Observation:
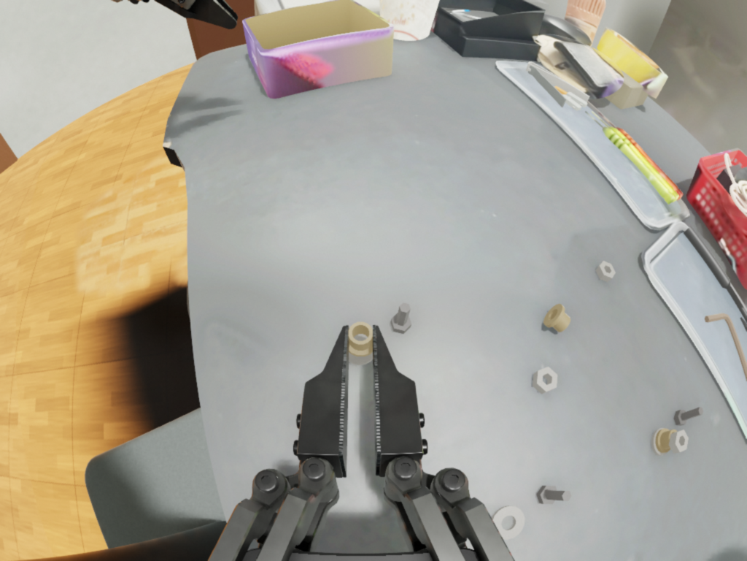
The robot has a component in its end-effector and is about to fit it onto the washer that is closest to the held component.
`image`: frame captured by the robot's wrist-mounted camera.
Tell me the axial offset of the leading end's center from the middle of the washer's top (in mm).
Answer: 14 mm
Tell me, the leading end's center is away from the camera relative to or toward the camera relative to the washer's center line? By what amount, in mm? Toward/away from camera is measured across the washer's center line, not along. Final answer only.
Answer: toward, 2 mm
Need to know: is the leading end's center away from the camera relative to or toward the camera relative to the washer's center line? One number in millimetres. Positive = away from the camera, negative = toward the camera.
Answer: -2
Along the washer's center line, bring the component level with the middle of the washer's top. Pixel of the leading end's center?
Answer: (360, 352)
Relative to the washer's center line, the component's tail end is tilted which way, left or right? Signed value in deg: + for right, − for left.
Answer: 0
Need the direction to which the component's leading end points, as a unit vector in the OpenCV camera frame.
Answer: [-0.03, 0.53, 0.85]
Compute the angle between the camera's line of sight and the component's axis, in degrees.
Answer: 22°
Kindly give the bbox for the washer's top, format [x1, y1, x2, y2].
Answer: [342, 331, 376, 363]
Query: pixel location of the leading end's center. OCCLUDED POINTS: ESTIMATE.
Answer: (360, 341)
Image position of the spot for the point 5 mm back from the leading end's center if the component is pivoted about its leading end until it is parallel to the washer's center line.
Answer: (360, 337)
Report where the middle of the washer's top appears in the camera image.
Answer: (359, 347)
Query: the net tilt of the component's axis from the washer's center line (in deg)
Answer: 2°
